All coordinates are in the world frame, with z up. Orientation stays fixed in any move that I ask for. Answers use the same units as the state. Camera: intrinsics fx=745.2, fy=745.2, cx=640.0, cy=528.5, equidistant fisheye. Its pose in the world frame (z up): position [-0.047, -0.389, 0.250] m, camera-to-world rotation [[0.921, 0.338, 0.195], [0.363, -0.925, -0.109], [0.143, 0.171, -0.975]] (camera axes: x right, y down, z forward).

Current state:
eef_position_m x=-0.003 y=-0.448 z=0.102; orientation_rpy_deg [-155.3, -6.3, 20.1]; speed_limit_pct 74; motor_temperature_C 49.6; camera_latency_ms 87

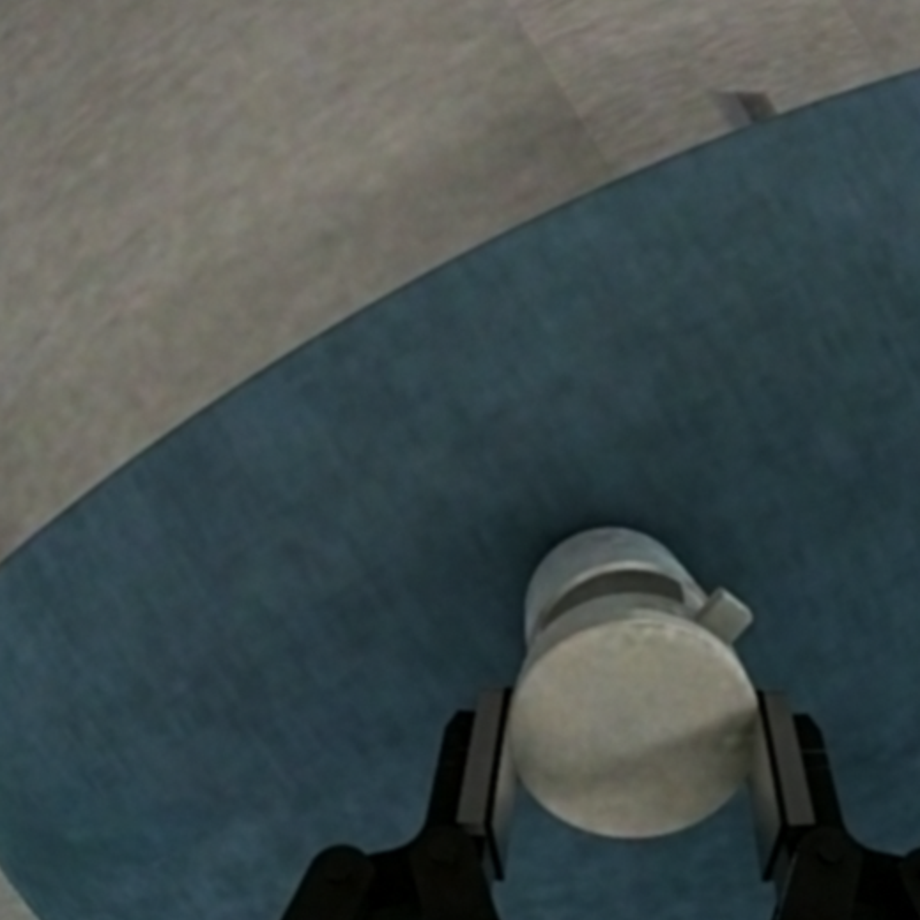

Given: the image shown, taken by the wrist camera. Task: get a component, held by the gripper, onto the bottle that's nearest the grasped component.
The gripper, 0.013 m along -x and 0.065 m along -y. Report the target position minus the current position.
x=-0.013 y=-0.065 z=0.000
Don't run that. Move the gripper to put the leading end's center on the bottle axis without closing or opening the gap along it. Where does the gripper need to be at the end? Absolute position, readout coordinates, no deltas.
x=-0.006 y=-0.441 z=0.102
